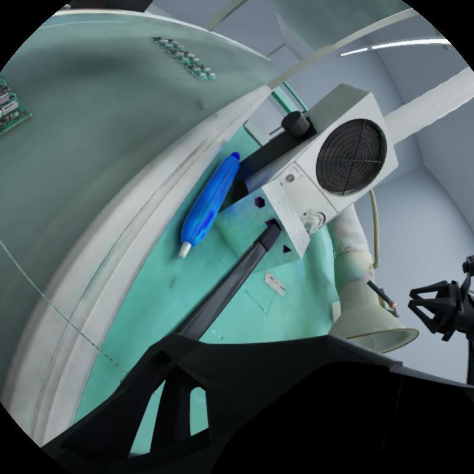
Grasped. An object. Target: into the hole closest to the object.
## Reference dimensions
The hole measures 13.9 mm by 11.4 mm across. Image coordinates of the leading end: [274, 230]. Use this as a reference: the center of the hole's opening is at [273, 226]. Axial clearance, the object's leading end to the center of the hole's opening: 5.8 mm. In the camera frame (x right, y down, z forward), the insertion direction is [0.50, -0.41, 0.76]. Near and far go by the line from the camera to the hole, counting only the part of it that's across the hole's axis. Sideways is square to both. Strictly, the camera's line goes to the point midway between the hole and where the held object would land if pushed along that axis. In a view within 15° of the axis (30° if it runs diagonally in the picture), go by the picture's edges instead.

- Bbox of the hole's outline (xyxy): [265, 218, 281, 234]
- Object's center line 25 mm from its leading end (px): [265, 241]
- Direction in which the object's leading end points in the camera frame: [0.46, -0.40, 0.80]
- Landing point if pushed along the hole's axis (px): [276, 228]
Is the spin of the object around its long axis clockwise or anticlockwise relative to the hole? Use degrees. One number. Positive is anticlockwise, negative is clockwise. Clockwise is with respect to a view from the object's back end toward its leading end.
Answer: 5.4
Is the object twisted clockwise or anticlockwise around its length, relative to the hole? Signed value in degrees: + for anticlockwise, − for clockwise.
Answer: 5.4
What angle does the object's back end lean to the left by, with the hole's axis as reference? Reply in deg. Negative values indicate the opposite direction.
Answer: -1.6
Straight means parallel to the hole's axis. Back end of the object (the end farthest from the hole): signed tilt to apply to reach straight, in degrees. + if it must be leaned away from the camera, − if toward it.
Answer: 2.8°
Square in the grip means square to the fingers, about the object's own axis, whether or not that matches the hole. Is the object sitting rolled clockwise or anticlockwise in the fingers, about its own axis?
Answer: Anticlockwise
